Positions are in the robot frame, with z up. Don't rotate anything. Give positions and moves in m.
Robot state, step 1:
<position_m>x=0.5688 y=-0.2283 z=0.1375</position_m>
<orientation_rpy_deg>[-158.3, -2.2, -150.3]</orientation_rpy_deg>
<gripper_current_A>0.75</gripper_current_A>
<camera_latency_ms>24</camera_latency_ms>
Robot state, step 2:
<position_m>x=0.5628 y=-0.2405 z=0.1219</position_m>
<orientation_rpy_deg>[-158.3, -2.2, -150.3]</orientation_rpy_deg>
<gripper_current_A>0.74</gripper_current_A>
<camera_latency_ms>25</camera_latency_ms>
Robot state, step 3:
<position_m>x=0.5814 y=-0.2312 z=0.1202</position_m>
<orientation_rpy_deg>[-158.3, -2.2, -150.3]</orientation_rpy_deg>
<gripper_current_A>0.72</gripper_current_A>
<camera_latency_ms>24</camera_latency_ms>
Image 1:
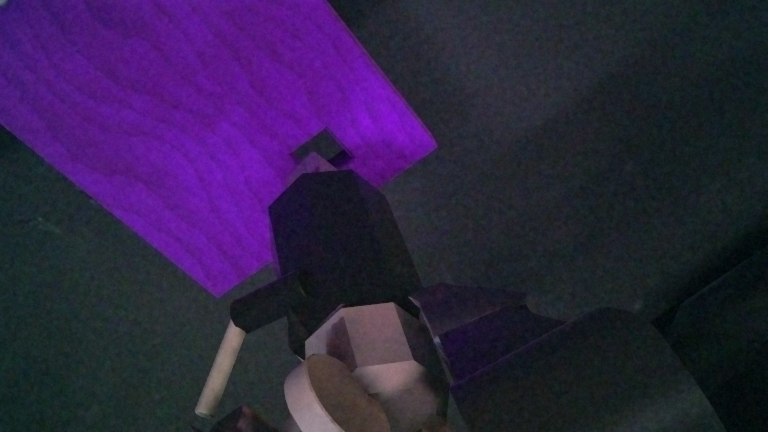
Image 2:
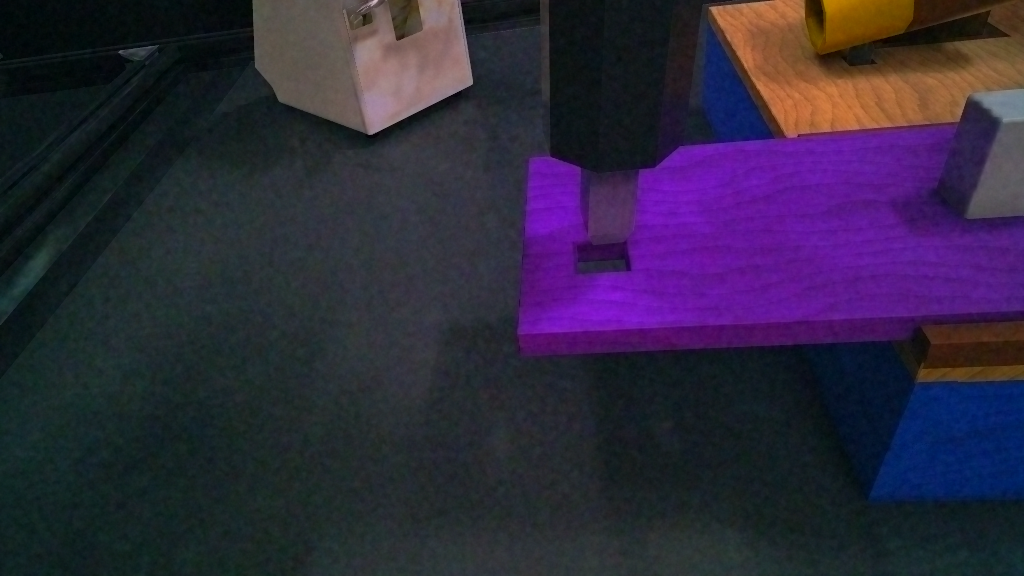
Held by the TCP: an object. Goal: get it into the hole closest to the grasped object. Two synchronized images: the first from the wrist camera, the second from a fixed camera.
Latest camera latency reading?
24 ms
